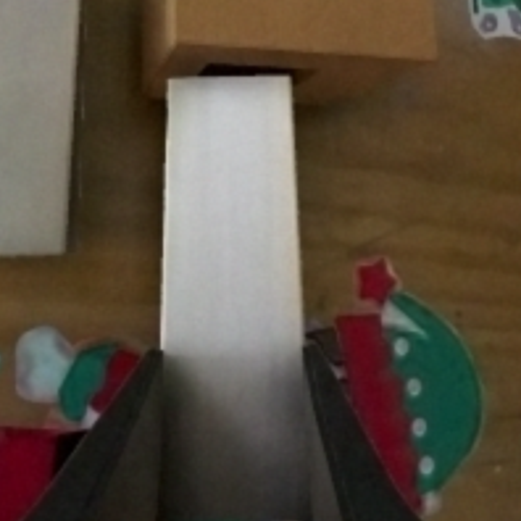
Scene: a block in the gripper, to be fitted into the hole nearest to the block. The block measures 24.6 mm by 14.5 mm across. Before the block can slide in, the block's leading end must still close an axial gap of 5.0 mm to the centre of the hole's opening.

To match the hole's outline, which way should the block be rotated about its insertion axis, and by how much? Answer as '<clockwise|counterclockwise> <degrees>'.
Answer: clockwise 17
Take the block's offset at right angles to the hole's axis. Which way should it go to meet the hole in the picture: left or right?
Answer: Right
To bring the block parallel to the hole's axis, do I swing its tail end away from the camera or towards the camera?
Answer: Away
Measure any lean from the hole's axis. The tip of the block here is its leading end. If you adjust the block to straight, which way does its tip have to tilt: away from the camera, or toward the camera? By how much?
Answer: Toward the camera, 9 degrees
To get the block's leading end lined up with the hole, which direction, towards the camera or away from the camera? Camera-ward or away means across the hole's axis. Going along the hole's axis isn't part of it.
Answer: Away
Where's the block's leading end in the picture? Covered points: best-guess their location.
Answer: (230, 88)
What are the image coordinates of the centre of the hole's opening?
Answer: (255, 75)
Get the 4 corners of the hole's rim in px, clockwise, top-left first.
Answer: (208, 63), (322, 69), (295, 86), (192, 81)
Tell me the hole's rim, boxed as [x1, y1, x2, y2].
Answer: [192, 63, 322, 86]
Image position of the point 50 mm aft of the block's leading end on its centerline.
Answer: (234, 345)
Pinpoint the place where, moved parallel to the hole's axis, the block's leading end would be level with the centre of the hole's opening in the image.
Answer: (230, 65)
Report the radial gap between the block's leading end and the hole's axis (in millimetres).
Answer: 10.4 mm
